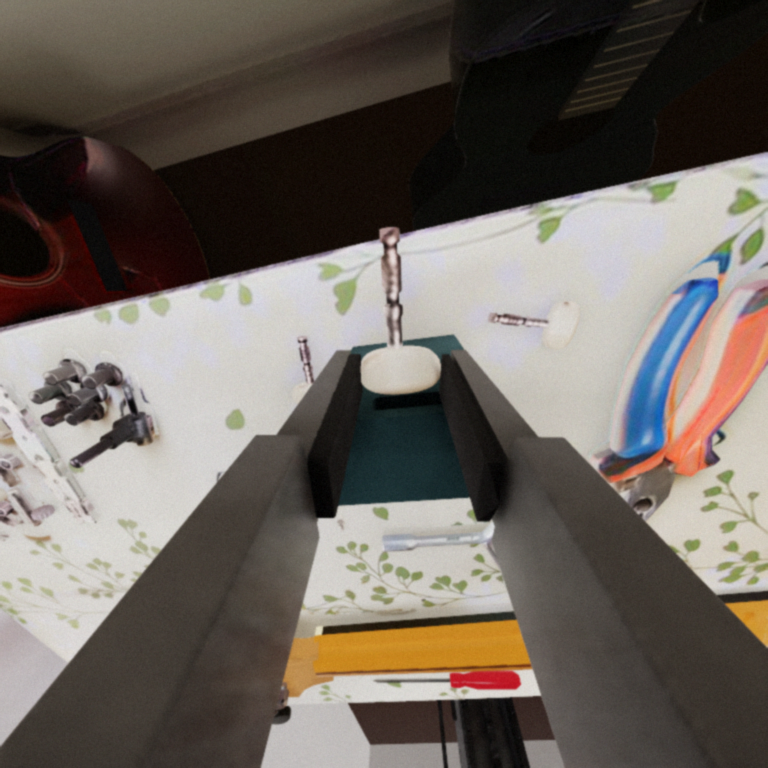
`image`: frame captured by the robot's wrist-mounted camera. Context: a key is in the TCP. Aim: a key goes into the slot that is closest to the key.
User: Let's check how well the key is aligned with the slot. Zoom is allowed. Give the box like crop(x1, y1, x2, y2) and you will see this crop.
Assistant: crop(270, 210, 580, 520)
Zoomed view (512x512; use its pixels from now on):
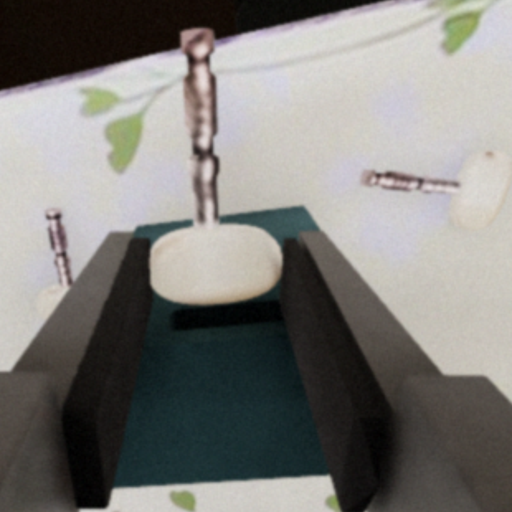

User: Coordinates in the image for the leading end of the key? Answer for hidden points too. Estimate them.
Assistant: x=217, y=300

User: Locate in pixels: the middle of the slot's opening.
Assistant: x=238, y=313

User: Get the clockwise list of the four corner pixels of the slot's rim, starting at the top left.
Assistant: x=171, y=310, x=305, y=296, x=314, y=317, x=167, y=332

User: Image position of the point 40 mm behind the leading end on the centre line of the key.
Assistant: x=204, y=59

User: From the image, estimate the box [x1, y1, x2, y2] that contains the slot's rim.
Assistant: [167, 296, 314, 332]

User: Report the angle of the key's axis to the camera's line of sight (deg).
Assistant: 69.9°

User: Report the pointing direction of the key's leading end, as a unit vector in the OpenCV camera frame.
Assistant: [0.07, 0.95, 0.31]

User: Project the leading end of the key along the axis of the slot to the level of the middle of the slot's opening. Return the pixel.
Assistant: x=219, y=314

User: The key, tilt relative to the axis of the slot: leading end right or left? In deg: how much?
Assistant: Left, 4.0°

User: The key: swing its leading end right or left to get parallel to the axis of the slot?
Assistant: Right

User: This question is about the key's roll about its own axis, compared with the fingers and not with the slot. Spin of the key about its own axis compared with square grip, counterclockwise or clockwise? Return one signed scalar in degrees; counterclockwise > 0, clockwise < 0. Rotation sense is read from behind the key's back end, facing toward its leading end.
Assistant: 6.1

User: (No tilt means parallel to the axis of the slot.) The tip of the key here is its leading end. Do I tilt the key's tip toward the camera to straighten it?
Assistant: No.

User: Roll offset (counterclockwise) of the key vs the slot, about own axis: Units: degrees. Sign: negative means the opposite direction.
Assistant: 8.0

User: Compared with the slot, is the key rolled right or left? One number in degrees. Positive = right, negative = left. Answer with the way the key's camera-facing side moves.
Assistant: 8.0

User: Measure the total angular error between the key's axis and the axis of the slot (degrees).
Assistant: 6.4°
